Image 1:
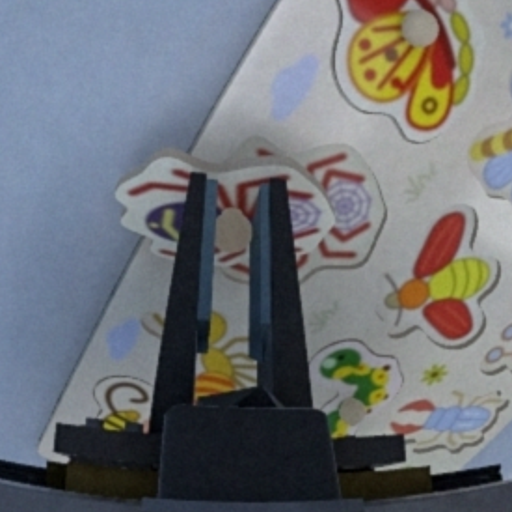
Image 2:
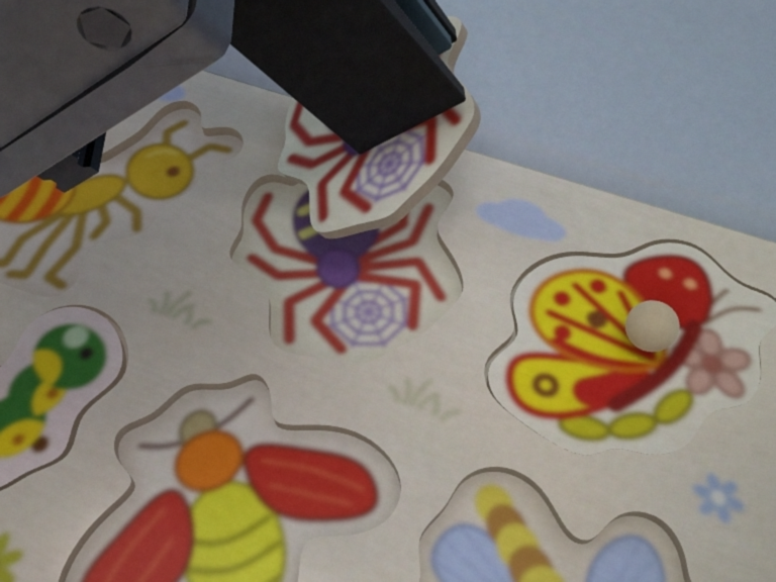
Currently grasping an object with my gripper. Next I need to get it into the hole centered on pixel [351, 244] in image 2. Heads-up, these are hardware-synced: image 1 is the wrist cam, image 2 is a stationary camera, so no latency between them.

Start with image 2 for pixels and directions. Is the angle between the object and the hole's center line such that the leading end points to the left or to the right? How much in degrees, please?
32° right

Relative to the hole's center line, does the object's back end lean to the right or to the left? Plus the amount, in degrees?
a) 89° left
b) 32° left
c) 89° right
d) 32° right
b

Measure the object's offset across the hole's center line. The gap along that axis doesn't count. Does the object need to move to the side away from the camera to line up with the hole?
No

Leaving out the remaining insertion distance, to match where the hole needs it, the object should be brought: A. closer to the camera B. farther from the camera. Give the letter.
A

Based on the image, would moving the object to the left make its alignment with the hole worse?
No

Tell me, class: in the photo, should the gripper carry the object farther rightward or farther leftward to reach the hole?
It should carry it farther leftward.
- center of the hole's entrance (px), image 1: (294, 216)
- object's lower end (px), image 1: (224, 211)
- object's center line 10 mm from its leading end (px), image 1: (223, 239)
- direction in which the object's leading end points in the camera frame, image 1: [0.00, -0.80, 0.60]
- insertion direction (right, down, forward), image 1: [-0.08, -0.36, 0.93]
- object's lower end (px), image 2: (378, 123)
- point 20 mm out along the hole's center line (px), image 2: (348, 196)
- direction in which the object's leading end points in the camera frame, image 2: [0.53, 0.43, 0.73]
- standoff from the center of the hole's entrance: 18.0 mm
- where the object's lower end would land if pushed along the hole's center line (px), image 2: (378, 169)
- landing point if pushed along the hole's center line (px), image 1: (224, 190)

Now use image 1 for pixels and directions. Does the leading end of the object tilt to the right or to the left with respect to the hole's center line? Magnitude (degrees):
9° right
